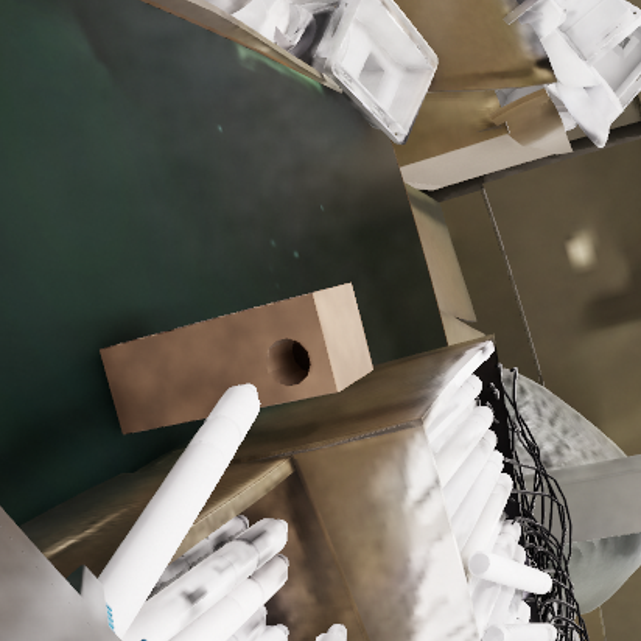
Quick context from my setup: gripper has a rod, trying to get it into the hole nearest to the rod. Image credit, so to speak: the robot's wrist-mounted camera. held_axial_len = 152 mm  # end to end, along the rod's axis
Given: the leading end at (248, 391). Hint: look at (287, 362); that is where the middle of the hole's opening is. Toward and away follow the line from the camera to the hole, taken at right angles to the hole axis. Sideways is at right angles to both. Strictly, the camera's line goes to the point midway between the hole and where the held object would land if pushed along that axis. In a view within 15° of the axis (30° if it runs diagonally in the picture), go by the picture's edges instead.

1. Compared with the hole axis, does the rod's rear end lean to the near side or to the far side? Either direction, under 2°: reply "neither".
neither
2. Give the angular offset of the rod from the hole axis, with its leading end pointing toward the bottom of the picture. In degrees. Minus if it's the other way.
-15
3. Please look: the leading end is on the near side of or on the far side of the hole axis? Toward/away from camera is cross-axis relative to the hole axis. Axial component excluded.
far side
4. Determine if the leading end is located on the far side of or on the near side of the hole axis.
far side
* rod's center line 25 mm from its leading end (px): (224, 429)
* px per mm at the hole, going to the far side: 2.8
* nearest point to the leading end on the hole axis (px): (257, 376)
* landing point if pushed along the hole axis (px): (279, 376)
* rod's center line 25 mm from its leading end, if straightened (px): (211, 409)
